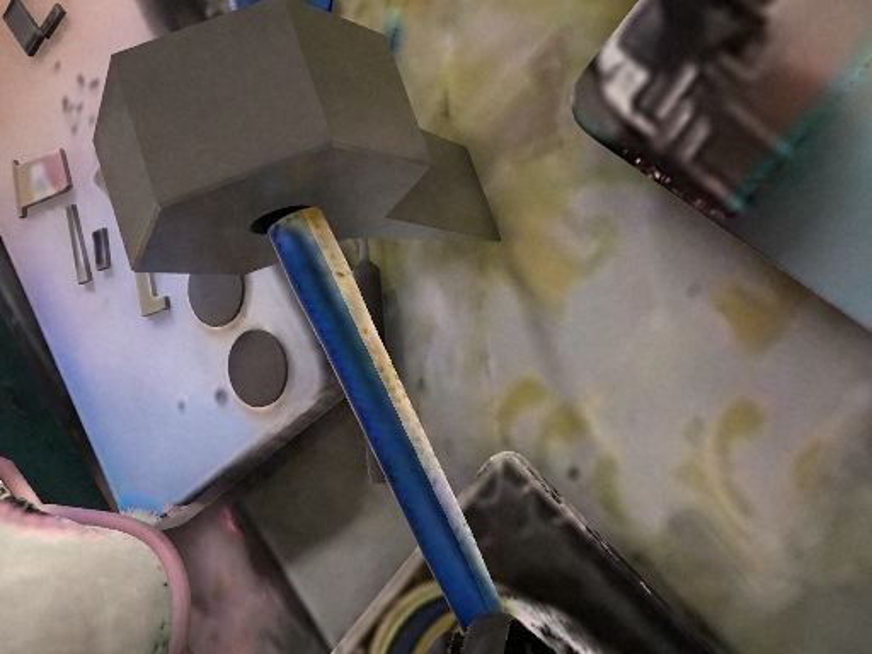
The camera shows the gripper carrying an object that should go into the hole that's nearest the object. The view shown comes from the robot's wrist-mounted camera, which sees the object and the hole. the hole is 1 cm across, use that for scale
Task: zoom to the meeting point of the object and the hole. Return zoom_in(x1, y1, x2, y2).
zoom_in(160, 60, 540, 440)
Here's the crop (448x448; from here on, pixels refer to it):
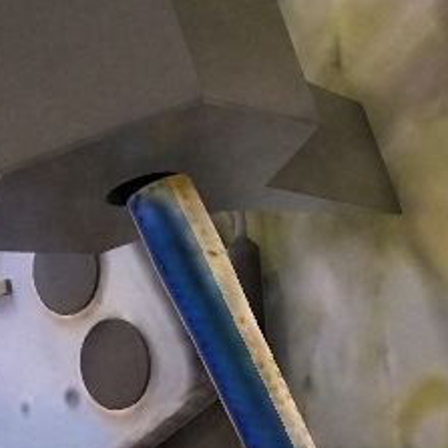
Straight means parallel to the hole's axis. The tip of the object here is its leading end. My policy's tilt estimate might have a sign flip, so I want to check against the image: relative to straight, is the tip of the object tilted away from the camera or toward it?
The tip is tilted toward the camera.
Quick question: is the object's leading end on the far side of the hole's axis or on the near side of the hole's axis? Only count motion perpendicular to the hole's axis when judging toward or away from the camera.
Near side
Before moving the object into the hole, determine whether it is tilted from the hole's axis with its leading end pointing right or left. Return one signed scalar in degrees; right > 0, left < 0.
-7
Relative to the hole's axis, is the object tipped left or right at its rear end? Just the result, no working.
Right
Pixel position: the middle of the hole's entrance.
(144, 189)
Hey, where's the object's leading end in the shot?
(157, 190)
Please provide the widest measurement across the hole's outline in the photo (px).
80 px
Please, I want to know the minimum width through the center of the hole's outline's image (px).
26 px
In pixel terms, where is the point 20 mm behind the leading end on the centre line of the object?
(229, 342)
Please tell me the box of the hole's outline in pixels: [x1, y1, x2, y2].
[105, 171, 182, 206]
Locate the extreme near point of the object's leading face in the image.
(155, 181)
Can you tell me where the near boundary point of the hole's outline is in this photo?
(140, 176)
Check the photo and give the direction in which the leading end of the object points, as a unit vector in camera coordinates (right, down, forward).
[-0.43, -0.89, 0.10]
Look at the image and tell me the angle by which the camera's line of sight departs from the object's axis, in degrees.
75°
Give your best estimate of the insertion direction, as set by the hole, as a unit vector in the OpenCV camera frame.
[-0.33, -0.93, 0.17]
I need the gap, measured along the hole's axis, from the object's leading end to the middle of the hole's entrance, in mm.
3.1 mm
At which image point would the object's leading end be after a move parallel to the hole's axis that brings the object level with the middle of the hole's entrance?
(150, 167)
